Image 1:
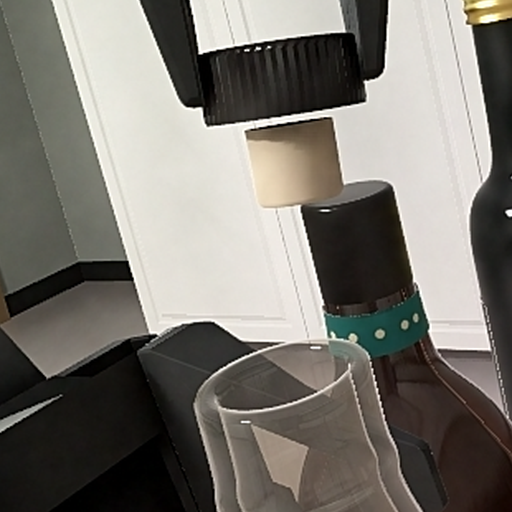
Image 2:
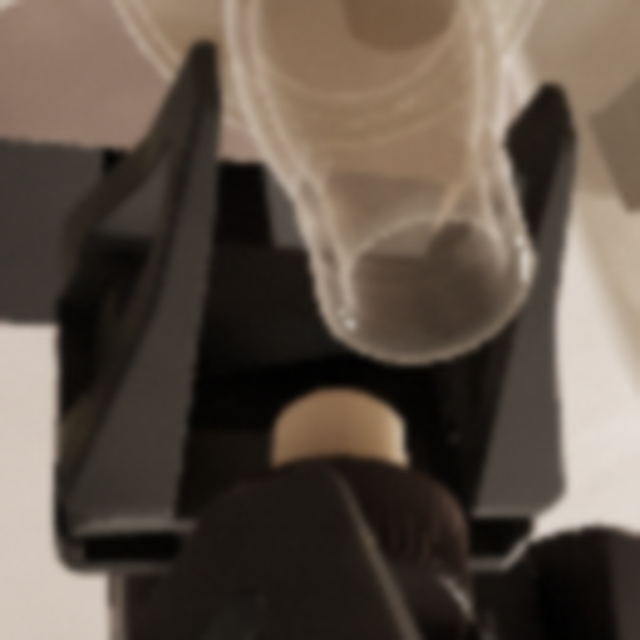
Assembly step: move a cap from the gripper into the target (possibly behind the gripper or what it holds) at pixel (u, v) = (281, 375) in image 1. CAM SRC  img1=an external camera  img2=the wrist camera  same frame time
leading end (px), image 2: (339, 429)
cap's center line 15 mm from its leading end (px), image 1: (287, 115)
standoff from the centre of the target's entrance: 26 mm
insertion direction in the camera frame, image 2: [-0.17, -0.82, 0.55]
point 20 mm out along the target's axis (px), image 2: (456, 396)
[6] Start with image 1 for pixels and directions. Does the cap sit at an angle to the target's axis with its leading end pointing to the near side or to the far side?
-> near side
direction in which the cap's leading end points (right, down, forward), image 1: [0.15, 0.98, 0.11]
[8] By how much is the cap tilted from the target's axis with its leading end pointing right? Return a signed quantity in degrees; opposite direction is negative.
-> -5
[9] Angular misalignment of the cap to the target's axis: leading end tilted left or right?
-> left
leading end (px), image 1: (301, 200)
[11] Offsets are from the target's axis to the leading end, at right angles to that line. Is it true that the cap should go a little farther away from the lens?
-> No
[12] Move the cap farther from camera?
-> No
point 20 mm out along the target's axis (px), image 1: (252, 264)
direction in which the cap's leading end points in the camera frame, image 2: [-0.04, -0.82, 0.58]
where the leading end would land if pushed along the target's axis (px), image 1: (334, 335)
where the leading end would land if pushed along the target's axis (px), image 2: (313, 281)
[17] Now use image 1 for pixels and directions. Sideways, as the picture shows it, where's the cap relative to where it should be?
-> Too far right
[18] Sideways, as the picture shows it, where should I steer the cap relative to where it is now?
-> Further left
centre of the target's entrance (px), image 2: (428, 287)
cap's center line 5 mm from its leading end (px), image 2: (339, 462)
